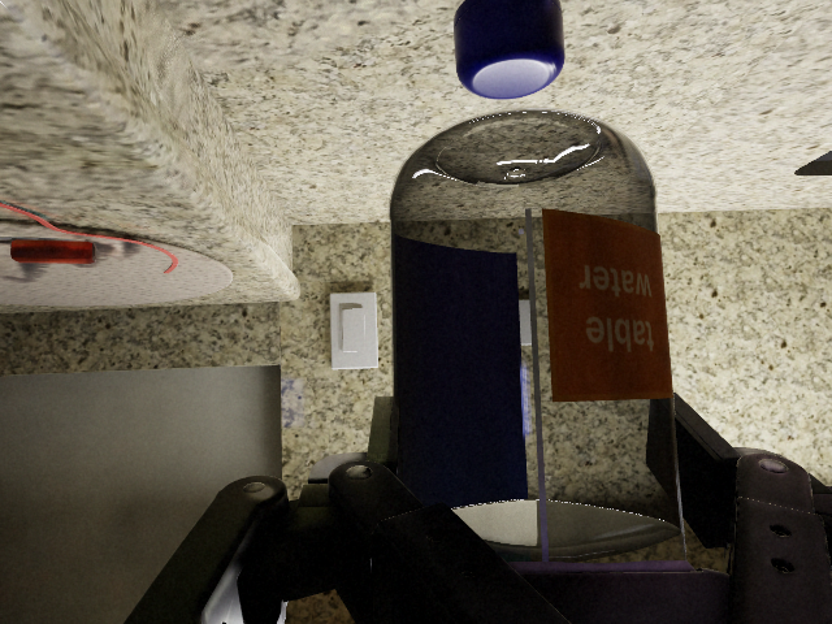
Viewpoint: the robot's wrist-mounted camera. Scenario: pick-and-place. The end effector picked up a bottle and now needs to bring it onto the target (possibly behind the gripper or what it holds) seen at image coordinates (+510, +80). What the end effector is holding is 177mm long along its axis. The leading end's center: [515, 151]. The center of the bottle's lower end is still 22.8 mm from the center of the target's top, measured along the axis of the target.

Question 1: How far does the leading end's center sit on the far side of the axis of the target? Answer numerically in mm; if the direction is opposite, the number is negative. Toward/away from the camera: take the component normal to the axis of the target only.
-4

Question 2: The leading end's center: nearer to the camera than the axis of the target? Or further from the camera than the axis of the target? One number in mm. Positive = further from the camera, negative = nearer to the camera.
-4

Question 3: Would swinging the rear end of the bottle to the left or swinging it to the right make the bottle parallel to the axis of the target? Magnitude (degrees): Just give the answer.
1 deg right
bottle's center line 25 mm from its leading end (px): [519, 241]
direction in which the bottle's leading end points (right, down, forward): [-0.02, -0.99, 0.14]
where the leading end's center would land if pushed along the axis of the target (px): [510, 73]
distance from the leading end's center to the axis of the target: 4 mm
